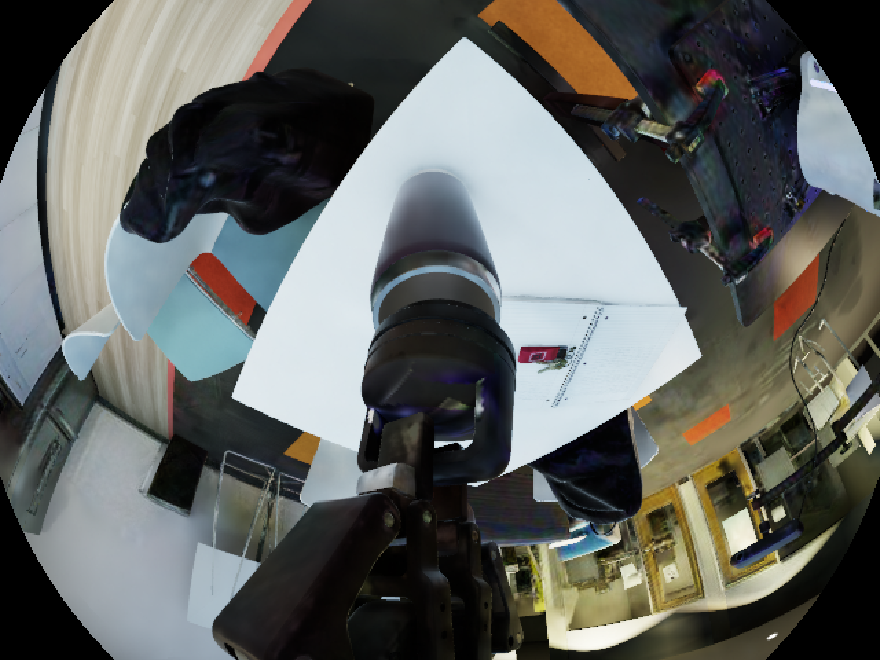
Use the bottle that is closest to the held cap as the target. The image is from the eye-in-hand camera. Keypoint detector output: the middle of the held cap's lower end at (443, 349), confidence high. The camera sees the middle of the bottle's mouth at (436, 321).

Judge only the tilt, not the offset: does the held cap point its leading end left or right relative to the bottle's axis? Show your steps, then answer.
Leading end at (443, 349)
30 mm back along its center line: (437, 394)
If it were straight, that would be at (446, 393)
The difference has a component of 8.8 px left
At about 2.07 px/mm, that's 8.8 / 2.07 = 4.3 mm
Its tail end leans asin(4.3 / 30) = 8° that way, so its leading end points right
Final answer: right
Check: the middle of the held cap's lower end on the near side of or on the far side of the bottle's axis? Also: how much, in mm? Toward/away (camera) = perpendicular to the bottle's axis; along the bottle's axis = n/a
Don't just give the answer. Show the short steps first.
Leading end at (443, 349), bottle at (436, 321)
Gap along the axis ≈ 22.6 mm
Pushed straight in, it lands at (442, 322)
Its miss has a component of 0.8 px to the far side
Scale that way ≈ 1.27 px/mm
Offset = 0.8 / 1.27 = 0.6 mm
Final answer: far side, 0.6 mm
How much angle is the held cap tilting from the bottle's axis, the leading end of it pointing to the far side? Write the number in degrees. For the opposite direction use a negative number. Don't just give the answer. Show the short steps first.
If it were straight, the held cap would be seen about 45° from end-on
It's seen about 47° from end-on
Its tail end leans 47 - 45 = 2° to the far side, so its leading end points to the near side
Final answer: -2
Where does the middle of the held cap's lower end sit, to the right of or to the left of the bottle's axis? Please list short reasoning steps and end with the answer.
Leading end at (443, 349), bottle at (436, 321)
Gap along the axis ≈ 22.6 mm
Pushed straight in, it lands at (442, 322)
Its miss has a component of 5.6 px right
Scale that way ≈ 1.67 px/mm
Offset = 5.6 / 1.67 = 3.4 mm
Final answer: right
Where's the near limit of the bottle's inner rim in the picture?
(433, 271)
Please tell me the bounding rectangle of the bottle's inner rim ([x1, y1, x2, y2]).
[378, 271, 494, 361]
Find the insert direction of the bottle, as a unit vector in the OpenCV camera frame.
[-0.03, -0.67, 0.75]
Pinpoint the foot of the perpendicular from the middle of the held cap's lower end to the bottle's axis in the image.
(437, 348)
